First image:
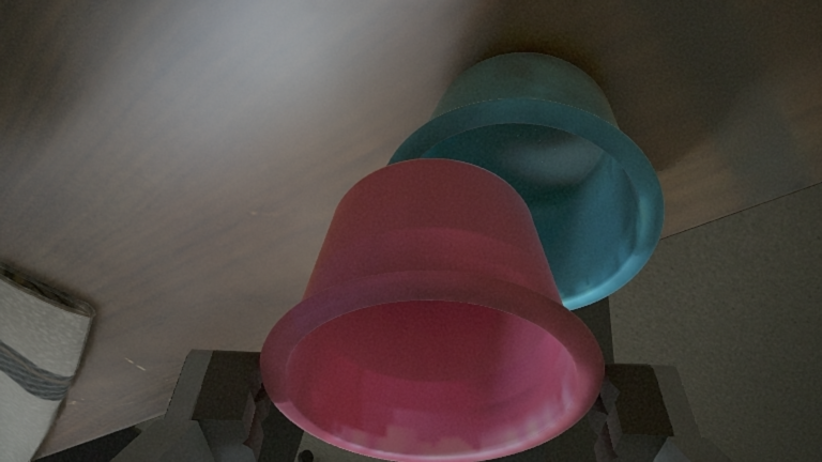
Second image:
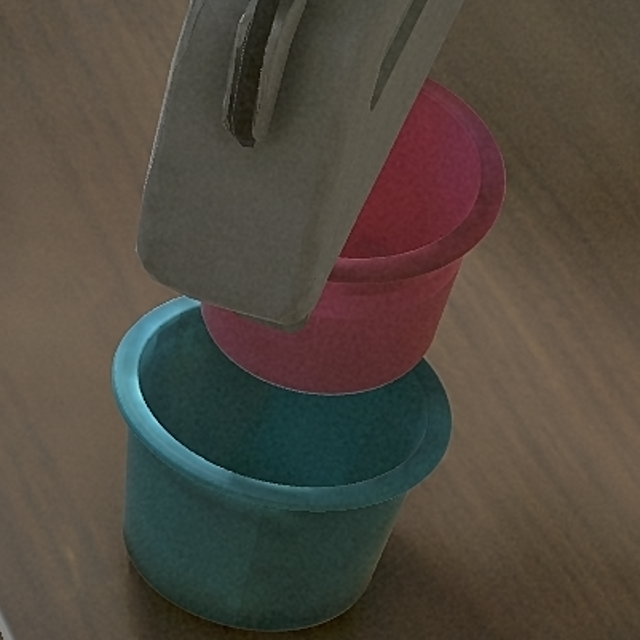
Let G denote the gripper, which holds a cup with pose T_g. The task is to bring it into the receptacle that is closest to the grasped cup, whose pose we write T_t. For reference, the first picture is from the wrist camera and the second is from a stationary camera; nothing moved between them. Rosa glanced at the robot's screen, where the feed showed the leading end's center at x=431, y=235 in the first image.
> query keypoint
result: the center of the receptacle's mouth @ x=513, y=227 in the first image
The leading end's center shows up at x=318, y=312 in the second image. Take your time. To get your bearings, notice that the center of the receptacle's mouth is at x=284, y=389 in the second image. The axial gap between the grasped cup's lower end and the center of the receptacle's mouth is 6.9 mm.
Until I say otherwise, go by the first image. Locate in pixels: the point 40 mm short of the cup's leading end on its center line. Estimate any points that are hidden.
x=430, y=366

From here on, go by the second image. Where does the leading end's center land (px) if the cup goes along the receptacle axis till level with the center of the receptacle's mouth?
x=312, y=337

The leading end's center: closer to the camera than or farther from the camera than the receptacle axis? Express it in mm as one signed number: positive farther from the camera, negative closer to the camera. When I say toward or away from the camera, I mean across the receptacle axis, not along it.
+20.8

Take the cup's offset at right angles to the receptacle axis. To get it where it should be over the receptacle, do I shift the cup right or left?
left

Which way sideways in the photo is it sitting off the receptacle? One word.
right

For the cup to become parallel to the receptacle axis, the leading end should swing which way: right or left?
left

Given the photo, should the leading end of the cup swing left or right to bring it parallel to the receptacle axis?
left

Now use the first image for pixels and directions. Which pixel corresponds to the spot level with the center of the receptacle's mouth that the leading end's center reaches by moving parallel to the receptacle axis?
x=435, y=217

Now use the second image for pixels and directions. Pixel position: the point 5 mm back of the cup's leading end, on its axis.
x=320, y=296

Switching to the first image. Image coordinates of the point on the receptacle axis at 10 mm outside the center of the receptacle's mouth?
x=511, y=253

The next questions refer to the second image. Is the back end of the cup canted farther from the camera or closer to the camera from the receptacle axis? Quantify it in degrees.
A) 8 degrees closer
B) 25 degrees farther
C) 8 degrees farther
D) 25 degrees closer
A

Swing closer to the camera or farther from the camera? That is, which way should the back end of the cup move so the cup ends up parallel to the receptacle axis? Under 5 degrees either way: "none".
farther

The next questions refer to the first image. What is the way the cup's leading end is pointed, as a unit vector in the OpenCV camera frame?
[0.03, -0.70, 0.71]

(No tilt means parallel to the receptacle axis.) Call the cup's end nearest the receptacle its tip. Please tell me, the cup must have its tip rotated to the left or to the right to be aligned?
To the right.

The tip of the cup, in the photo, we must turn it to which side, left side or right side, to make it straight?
right
